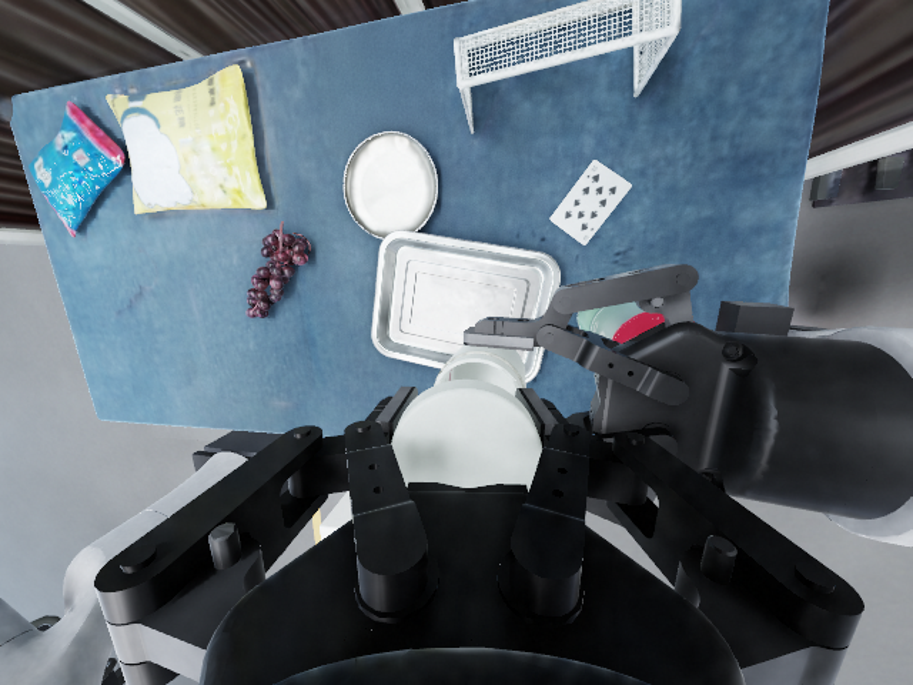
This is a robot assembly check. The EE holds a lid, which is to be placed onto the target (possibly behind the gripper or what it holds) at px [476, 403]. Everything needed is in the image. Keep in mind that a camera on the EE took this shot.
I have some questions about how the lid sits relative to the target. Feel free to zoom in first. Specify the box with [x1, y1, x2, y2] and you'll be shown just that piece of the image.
[330, 270, 600, 540]
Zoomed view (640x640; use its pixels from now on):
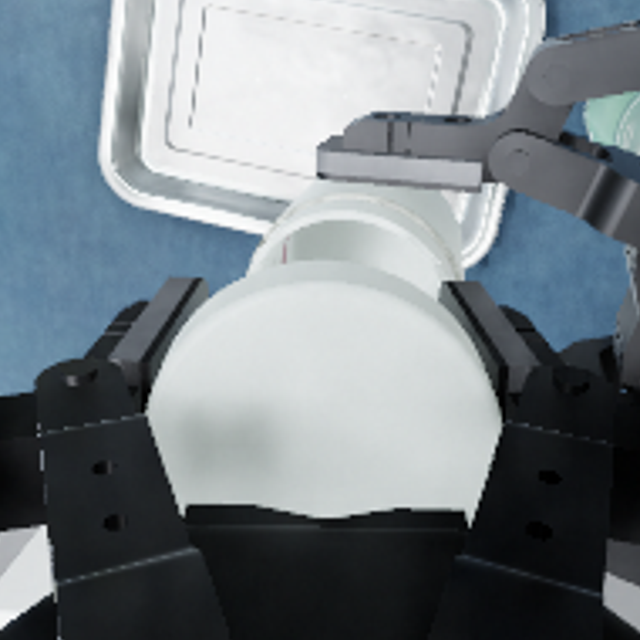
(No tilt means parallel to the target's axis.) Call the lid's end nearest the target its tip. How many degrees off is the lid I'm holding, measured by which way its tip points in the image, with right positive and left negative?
-10°
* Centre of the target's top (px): (346, 317)
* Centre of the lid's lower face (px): (322, 418)
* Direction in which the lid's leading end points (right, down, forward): [0.03, -0.23, 0.97]
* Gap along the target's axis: 39.1 mm
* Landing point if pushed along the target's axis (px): (357, 319)
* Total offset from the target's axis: 2.4 mm
